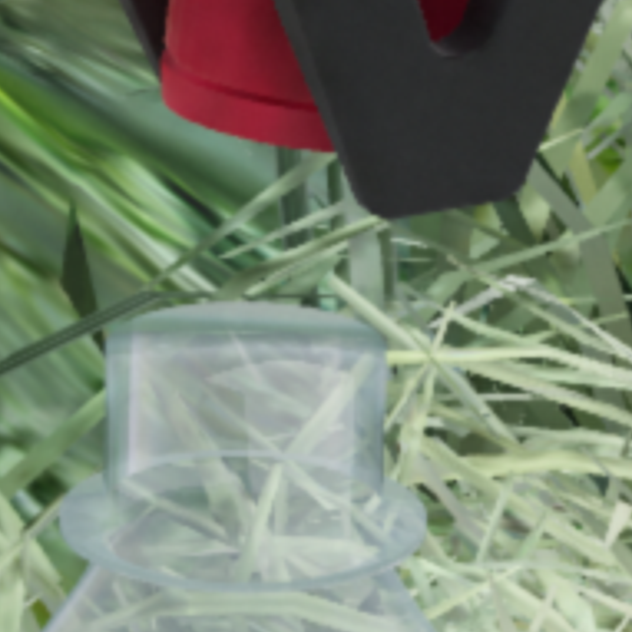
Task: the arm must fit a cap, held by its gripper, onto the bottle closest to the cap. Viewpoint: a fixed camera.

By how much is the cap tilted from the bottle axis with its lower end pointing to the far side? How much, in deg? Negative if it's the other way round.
-3
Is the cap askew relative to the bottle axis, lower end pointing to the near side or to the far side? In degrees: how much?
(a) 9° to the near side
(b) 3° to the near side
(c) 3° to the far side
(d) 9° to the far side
b
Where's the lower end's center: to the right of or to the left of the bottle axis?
Right
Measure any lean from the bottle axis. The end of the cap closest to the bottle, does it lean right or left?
It leans left.
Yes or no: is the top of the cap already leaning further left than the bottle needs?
no
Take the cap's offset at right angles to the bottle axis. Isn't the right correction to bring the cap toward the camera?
Yes
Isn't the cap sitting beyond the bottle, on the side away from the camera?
Yes
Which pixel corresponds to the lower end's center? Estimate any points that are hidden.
[339, 110]
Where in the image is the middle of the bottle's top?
[245, 346]
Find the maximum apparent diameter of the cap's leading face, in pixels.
358
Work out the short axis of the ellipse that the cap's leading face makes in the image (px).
83
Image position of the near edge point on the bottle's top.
[243, 393]
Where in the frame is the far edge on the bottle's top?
[247, 301]
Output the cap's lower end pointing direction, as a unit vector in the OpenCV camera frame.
[-0.10, 0.96, 0.25]
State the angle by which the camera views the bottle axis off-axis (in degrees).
71
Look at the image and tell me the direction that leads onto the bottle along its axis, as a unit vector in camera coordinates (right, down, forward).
[-0.02, 0.95, 0.30]
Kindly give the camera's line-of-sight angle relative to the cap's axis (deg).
77
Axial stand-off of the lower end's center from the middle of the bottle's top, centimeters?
2.0 cm
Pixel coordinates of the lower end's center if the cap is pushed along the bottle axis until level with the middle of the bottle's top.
[334, 329]
